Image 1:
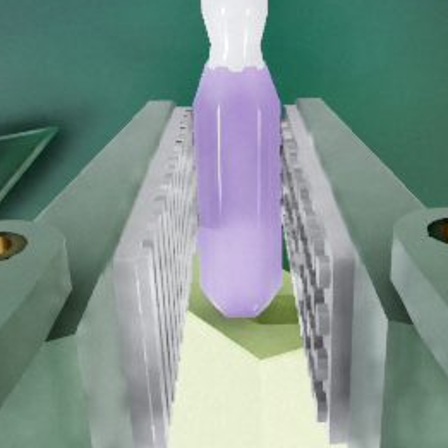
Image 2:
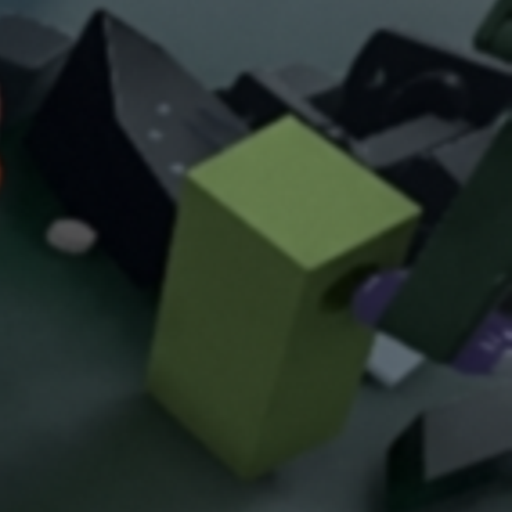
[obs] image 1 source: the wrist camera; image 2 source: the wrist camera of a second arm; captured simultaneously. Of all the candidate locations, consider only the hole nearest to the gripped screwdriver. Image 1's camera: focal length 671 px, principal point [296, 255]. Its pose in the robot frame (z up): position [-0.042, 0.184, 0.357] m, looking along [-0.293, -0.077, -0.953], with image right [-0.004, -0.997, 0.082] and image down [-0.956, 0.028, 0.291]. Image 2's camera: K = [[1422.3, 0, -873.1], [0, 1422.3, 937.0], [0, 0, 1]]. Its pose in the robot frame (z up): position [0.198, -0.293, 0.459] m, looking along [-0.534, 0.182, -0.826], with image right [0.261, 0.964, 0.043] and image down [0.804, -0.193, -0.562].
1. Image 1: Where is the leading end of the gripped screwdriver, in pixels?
[241, 305]
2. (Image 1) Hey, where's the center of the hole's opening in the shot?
[280, 308]
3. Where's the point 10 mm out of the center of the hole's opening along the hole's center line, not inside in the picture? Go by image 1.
[279, 261]
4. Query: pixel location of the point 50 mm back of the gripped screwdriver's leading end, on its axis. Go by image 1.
[235, 49]
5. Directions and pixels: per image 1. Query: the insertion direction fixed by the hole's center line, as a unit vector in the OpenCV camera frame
[0.00, 0.96, 0.29]
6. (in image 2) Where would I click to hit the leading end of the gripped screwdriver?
[369, 289]
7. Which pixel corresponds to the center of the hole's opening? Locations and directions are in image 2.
[347, 289]
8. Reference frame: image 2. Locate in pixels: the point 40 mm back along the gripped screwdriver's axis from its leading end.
[486, 346]
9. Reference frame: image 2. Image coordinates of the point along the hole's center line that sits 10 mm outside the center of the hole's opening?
[371, 308]
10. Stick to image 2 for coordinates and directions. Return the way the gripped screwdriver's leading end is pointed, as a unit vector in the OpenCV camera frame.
[-0.26, -0.71, 0.66]
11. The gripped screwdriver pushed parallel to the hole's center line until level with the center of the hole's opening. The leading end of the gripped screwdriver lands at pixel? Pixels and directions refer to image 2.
[367, 287]
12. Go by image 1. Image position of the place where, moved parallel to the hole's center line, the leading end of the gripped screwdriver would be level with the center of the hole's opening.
[241, 309]
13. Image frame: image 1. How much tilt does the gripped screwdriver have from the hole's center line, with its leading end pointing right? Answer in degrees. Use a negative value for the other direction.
-1
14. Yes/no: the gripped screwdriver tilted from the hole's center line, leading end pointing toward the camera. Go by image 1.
no
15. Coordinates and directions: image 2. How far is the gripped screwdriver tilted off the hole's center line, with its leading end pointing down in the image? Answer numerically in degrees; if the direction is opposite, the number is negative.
8
